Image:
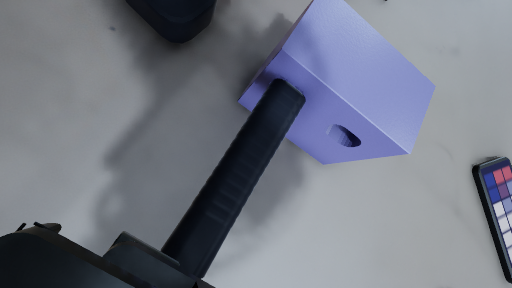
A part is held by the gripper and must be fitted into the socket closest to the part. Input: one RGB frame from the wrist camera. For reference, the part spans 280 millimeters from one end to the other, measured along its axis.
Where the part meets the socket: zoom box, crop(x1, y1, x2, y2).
crop(200, 40, 360, 200)
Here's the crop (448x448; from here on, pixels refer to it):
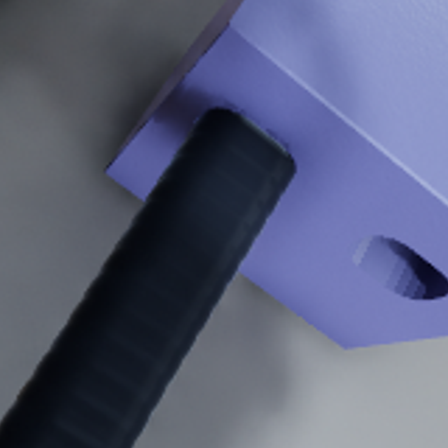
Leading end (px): x=247, y=144
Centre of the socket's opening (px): x=243, y=148
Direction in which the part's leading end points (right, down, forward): [0.50, -0.80, 0.33]
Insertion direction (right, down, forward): [0.50, -0.81, 0.31]
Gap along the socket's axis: 0.6 mm
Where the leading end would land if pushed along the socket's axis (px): x=248, y=143
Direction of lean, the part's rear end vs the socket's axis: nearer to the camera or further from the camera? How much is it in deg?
1° nearer
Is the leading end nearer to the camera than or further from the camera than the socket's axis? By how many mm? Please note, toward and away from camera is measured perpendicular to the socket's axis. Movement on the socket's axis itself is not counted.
3.5 mm nearer
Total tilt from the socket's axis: 1°
